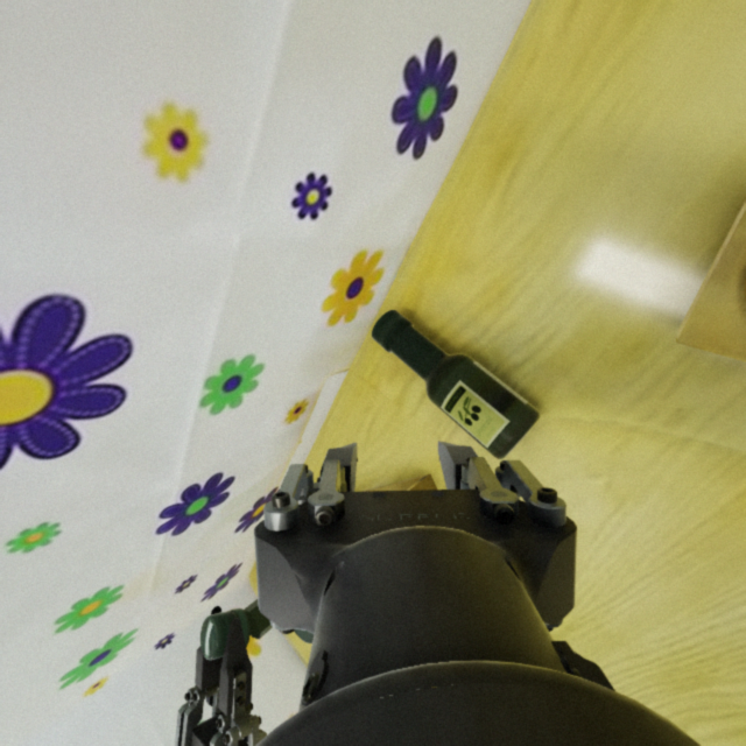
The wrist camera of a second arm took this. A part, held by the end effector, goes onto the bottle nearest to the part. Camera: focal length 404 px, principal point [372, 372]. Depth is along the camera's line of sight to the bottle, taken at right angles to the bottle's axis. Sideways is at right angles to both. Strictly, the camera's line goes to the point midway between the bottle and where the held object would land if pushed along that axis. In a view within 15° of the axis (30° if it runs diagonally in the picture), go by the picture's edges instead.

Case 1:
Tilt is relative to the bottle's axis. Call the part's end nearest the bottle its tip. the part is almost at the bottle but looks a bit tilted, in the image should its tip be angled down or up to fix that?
its tip should be angled up.
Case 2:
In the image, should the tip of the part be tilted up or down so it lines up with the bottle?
up
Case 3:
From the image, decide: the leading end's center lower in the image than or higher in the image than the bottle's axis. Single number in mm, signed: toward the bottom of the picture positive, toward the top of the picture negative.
-1.8
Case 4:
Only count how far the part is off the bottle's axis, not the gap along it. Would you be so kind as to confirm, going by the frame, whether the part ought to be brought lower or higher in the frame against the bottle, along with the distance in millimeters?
Lower, 1.8 mm
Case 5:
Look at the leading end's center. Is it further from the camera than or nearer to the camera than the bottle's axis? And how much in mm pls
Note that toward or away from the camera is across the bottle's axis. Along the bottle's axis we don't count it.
Hard to tell from this view: probably between 1.0 mm nearer and 9.0 mm further. I'd look again from closer, or from another side.
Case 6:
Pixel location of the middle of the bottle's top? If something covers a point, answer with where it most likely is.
[250, 624]
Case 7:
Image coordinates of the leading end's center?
[241, 629]
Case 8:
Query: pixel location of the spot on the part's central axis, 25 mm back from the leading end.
[212, 636]
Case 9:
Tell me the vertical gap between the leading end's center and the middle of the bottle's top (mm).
6.6 mm
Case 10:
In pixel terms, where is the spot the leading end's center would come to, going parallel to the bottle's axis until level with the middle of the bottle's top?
[248, 623]
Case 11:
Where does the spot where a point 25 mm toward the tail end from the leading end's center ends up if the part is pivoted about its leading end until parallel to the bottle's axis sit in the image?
[214, 651]
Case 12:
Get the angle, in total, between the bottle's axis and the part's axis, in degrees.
25 deg
